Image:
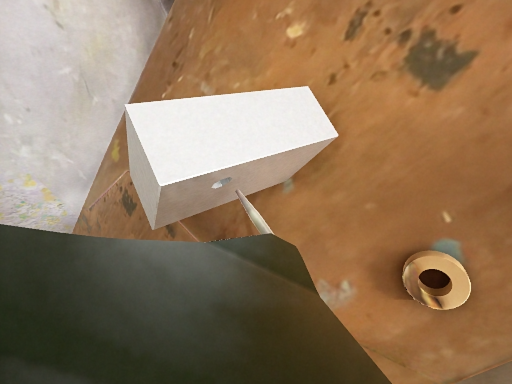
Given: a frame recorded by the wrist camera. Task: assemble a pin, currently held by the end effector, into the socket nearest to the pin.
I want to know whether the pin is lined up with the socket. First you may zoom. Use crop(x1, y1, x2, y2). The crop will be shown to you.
crop(180, 140, 280, 240)
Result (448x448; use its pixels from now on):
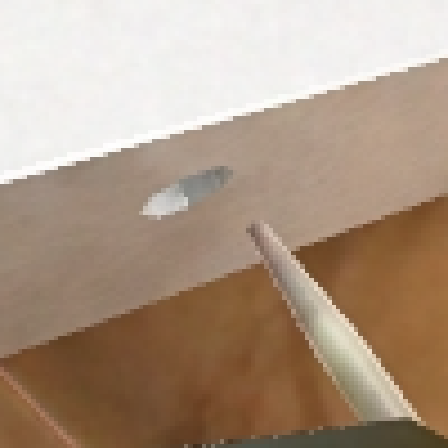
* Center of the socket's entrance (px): [188, 192]
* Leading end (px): [251, 222]
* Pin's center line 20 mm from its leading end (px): [365, 384]
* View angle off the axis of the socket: 73 deg
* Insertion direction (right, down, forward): [-0.45, -0.87, 0.20]
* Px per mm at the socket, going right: 10.4
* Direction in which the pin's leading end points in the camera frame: [-0.56, -0.77, 0.31]
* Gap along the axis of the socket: 4.3 mm
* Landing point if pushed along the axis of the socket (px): [233, 184]
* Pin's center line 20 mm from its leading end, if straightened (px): [341, 402]
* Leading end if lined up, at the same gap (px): [207, 231]

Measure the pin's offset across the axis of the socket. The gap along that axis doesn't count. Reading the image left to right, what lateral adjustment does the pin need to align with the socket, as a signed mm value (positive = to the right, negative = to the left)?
-4.2 mm

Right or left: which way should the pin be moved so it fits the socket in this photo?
left

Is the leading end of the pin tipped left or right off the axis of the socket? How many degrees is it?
Left, 8 deg

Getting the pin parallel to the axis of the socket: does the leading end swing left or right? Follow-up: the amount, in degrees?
Right, 8 deg

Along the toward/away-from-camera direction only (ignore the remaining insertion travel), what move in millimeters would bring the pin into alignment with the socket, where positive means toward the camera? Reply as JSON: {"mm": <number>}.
{"mm": 4.4}

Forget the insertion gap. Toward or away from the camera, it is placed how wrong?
Too far away from the camera

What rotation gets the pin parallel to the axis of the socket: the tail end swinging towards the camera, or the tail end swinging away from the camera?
Away

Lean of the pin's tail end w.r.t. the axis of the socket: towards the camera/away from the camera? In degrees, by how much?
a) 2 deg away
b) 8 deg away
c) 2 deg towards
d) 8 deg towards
d
